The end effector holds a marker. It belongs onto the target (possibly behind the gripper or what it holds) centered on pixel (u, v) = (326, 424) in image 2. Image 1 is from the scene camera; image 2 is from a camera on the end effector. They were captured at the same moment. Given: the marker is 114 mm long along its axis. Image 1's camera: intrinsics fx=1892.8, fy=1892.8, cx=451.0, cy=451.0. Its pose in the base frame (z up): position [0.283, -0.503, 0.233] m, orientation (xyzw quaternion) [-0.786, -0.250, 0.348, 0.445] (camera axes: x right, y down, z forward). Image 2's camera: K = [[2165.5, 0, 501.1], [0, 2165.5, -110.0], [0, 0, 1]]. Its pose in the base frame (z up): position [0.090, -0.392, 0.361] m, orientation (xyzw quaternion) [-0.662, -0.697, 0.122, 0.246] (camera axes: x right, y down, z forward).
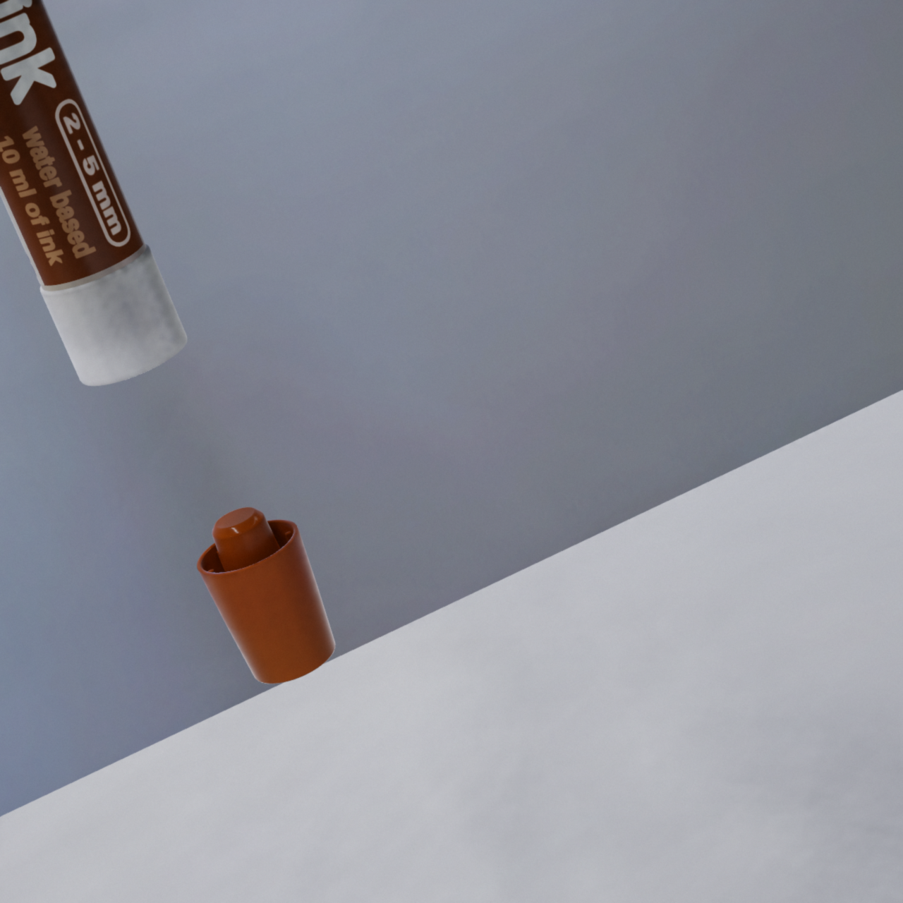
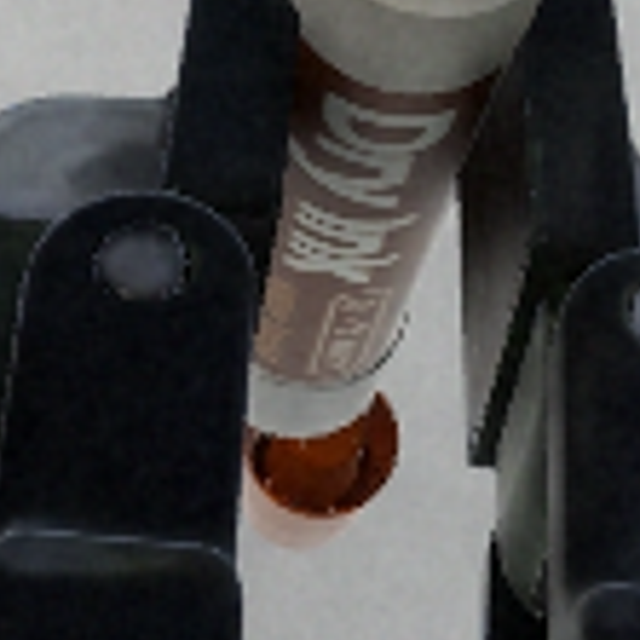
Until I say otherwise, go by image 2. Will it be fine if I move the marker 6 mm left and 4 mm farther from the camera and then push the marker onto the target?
No. That move goes the wrong way. Move the marker 6 mm right and 4 mm farther from the camera. Then guide it straight on.

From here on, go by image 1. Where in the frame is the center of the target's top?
(234, 517)

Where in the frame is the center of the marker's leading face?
(134, 360)

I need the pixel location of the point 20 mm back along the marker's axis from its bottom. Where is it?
(84, 244)

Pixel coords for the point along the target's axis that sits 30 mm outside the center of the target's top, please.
(166, 356)

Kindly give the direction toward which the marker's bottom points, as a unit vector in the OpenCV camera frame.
[0.32, 0.87, 0.37]

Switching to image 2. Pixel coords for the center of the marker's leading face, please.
(296, 348)

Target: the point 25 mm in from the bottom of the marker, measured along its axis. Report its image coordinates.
(323, 262)

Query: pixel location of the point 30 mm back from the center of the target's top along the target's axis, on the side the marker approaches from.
(360, 338)

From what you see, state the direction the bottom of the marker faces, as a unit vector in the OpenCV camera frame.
[-0.18, 0.49, 0.86]

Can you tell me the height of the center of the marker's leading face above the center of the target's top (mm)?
33

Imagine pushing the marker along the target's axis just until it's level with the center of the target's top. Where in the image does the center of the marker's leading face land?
(266, 441)

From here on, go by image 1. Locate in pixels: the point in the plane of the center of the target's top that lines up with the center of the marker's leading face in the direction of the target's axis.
(211, 539)

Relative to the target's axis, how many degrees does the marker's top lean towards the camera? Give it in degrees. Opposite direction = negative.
1
